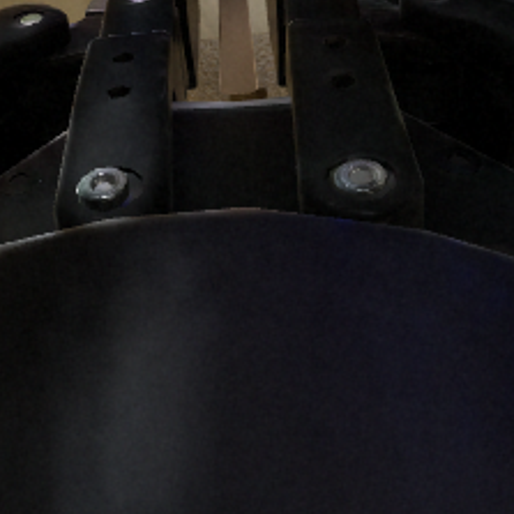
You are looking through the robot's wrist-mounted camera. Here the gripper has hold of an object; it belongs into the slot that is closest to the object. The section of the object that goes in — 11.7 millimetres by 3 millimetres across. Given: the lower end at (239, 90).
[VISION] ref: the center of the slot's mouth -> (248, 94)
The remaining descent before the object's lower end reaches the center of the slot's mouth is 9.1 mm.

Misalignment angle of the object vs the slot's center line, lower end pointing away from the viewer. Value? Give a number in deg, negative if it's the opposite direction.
-4
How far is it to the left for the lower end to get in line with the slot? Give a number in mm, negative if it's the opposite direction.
-2.8
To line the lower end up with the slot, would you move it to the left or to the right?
right
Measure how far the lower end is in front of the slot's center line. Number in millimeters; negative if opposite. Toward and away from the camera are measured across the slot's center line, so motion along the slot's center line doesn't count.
+1.8
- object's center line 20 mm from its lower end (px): (237, 61)
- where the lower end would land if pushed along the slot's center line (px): (239, 100)
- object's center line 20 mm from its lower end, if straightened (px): (237, 65)
